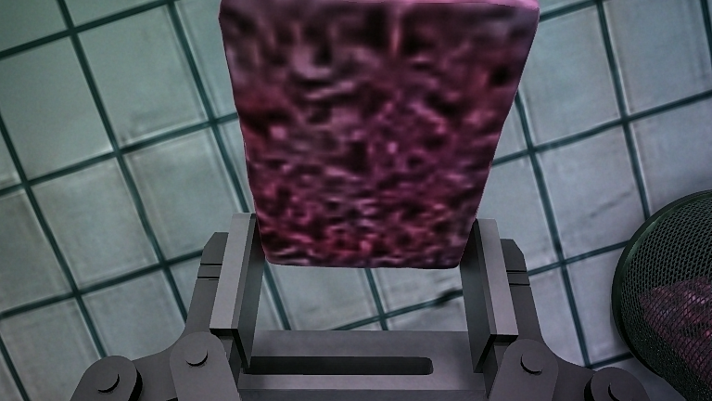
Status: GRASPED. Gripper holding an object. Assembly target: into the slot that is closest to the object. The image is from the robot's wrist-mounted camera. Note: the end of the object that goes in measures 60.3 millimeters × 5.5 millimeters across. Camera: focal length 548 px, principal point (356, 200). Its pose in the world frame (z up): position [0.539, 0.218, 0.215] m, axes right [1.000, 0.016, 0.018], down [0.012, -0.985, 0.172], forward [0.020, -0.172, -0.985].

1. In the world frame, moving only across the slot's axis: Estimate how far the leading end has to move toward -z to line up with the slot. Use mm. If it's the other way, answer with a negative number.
-14.5
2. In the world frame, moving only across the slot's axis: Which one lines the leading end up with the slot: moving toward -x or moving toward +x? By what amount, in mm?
-x, 7.9 mm
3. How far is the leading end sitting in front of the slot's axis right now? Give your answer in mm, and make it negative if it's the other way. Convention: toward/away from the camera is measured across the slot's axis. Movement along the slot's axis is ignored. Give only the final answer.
-16.8
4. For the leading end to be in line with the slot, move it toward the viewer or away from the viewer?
toward
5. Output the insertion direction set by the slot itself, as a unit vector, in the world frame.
[0.00, -0.87, -0.49]
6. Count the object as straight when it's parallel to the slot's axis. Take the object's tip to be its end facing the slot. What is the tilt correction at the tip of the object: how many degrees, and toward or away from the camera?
11° toward the camera
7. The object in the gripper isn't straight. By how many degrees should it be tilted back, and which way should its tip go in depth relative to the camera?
11°, tip toward the camera
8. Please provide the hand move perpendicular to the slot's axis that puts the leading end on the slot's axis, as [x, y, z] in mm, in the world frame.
[-7.9, -8.1, 14.5]
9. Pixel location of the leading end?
(363, 263)
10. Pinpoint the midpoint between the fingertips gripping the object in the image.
(363, 239)
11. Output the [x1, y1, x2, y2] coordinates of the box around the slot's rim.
[238, 356, 434, 375]
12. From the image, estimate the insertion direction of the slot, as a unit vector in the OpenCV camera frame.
[-0.02, 0.78, 0.63]
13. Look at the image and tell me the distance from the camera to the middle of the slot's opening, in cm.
18.3 cm
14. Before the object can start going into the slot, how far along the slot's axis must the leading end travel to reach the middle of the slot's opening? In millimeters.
29.5 mm
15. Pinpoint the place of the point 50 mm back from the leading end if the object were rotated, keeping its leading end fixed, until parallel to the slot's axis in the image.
(369, 123)
